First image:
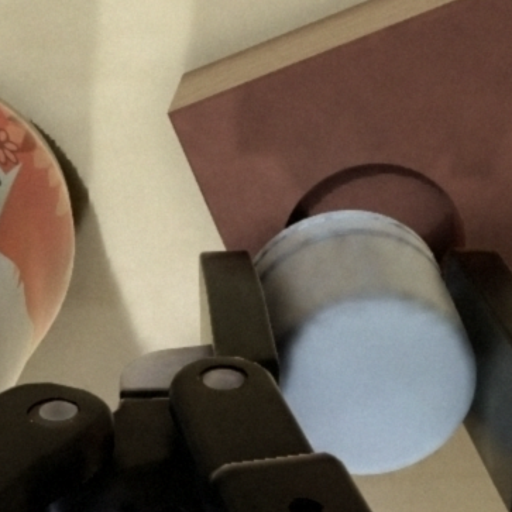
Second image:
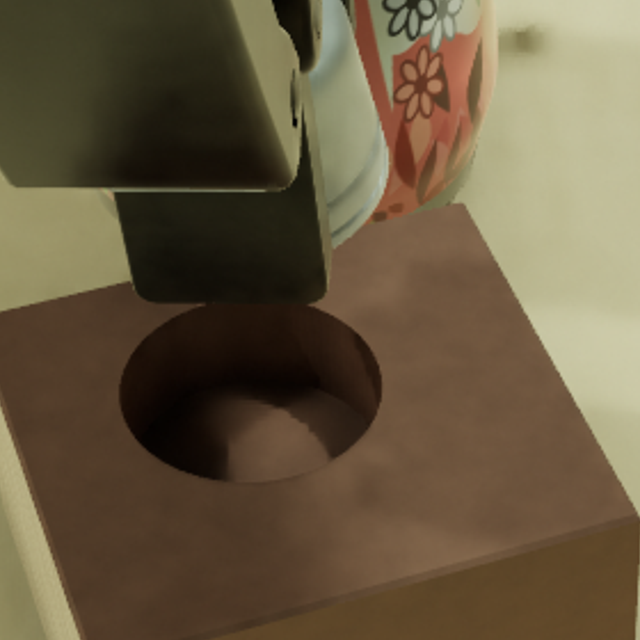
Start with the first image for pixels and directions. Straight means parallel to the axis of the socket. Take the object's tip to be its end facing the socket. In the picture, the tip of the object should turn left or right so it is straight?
right
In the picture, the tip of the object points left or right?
left
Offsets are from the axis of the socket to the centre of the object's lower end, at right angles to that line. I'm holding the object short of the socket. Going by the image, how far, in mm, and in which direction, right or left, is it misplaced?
6.8 mm, left
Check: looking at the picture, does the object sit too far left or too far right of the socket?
Too far left
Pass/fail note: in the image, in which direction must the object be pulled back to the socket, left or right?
Right
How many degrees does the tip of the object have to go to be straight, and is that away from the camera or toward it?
7.2°, away from the camera
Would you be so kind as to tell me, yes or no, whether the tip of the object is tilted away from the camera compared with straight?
No
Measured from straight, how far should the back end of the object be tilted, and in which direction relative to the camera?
7.2°, toward the camera
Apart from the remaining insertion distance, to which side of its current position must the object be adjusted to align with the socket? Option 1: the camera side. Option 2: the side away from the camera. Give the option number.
2
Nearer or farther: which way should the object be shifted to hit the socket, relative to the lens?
Farther
